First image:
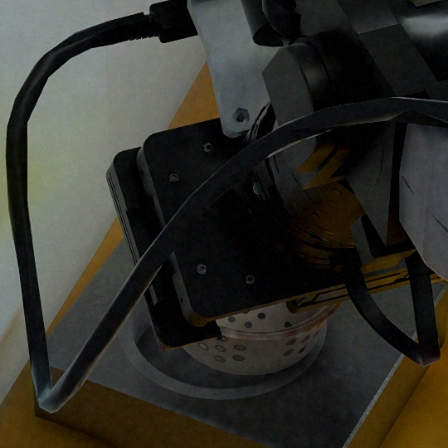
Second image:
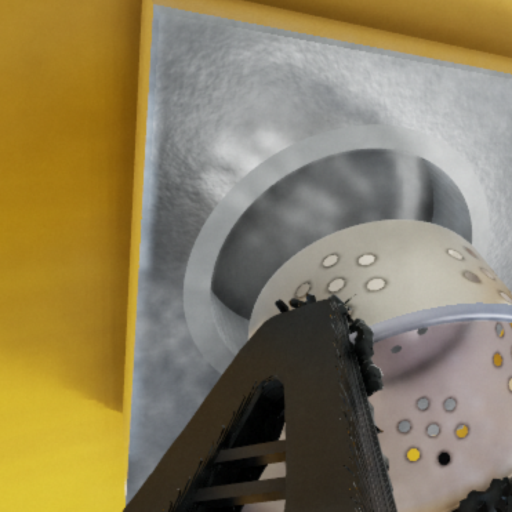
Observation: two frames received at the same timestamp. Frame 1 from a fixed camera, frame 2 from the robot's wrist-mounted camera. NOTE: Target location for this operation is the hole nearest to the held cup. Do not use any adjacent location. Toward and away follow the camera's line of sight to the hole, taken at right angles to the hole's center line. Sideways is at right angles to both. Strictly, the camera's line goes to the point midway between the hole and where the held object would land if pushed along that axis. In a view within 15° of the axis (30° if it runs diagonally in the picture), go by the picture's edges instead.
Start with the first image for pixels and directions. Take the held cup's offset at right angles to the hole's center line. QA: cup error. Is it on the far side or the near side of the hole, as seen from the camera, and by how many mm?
Far side, 1 mm
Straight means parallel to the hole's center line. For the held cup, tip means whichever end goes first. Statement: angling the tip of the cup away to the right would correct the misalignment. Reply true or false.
true
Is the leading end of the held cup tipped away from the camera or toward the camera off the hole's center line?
Away
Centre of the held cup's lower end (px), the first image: (244, 311)
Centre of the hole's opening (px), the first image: (221, 322)
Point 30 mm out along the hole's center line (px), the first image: (221, 264)
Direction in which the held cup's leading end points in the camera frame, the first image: [-0.05, 0.60, 0.80]
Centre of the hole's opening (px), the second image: (355, 276)
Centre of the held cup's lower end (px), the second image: (373, 311)
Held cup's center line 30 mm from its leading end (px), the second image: (409, 417)
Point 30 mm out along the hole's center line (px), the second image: (408, 359)
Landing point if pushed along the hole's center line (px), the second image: (365, 299)
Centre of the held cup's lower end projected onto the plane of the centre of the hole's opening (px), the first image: (244, 321)
